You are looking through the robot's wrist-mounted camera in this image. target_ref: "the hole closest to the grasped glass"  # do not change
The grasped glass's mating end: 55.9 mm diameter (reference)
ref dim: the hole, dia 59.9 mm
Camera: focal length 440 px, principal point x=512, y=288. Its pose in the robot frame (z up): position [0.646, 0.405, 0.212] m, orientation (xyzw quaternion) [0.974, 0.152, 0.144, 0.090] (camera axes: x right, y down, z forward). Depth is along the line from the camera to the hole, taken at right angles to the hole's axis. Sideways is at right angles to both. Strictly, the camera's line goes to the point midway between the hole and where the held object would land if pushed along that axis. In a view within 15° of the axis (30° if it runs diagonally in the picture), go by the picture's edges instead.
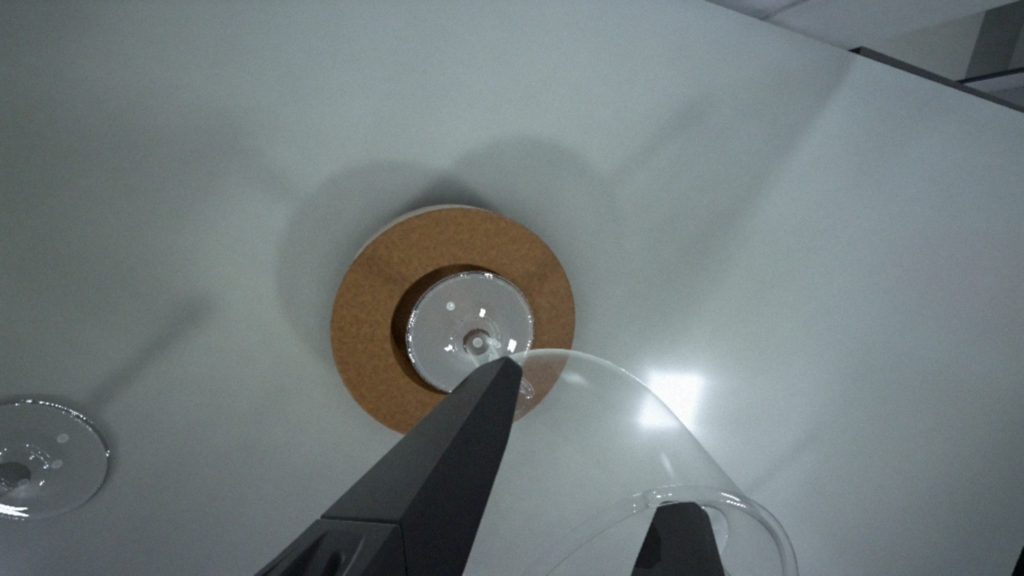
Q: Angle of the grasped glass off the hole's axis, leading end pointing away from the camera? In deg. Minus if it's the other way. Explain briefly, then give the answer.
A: If it were straight, the grasped glass would be seen about 21° from end-on
It's seen about 21° from end-on
Its rear end leans 21 - 21 = 0°
=> 0

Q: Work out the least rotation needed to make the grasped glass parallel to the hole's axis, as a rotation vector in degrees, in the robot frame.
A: [0, 0, 0]

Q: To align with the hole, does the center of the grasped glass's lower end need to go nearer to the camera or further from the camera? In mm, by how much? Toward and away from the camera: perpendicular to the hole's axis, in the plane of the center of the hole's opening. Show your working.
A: Leading end at x=472, y=333, hole at x=461, y=331
Gap along the axis ≈ 0.7 mm
Pushed straight in, it lands at x=471, y=333
Its miss has a component of 5.9 px further from the camera
Scale that way ≈ 2.15 px/mm
Offset = 5.9 / 2.15 = 2.7 mm
=> 2.7 mm nearer

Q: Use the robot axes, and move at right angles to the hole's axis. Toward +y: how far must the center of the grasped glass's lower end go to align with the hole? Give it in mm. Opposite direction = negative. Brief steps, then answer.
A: Move to the right ≈ -3.7 mm, along [0.73, 0.68, 0.00]
Move further from the camera ≈ -2.8 mm, along [0.68, -0.73, 0.00]
y: -3.7 × 0.68 + -2.8 × -0.73 = -0.5 mm
=> -0.5

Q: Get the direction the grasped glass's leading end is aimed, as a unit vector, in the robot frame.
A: [0.00, 0.00, -1.00]

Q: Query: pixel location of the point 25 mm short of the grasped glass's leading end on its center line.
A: x=483, y=354

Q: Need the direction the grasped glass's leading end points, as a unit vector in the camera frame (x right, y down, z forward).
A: [-0.26, -0.22, 0.94]

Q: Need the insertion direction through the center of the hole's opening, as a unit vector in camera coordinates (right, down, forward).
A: [-0.25, -0.22, 0.94]
